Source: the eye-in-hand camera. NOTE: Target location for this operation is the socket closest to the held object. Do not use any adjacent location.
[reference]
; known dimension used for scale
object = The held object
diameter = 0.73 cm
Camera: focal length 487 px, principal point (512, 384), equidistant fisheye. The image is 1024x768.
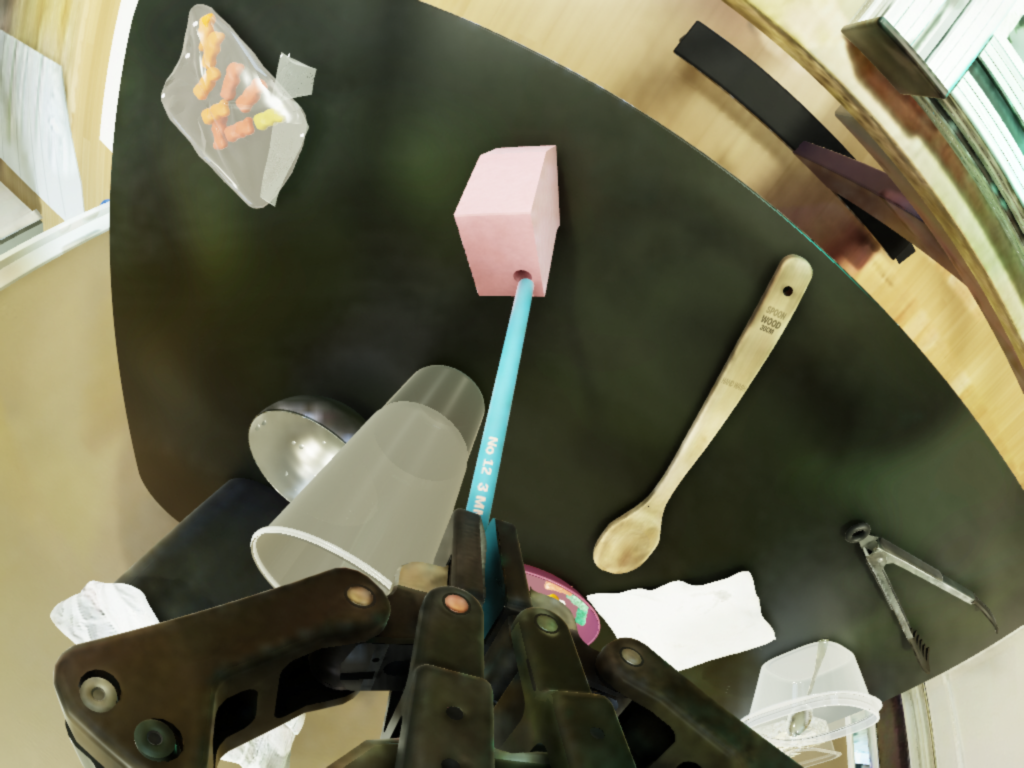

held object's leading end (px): (526, 283)
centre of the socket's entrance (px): (522, 276)
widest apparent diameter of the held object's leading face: 16 px
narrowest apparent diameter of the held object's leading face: 13 px
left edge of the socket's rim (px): (513, 274)
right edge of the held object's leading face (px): (534, 285)
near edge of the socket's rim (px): (524, 270)
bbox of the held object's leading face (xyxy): [518, 277, 534, 290]
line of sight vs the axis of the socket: 45 degrees
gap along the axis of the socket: 4 mm
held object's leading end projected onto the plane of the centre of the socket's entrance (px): (527, 277)

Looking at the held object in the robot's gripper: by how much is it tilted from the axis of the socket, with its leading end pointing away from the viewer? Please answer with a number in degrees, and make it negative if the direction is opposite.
10

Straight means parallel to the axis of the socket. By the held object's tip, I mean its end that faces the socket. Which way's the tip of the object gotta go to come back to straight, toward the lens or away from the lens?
Toward

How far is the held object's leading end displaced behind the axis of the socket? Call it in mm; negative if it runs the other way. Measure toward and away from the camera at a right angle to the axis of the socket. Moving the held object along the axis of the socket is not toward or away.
-1
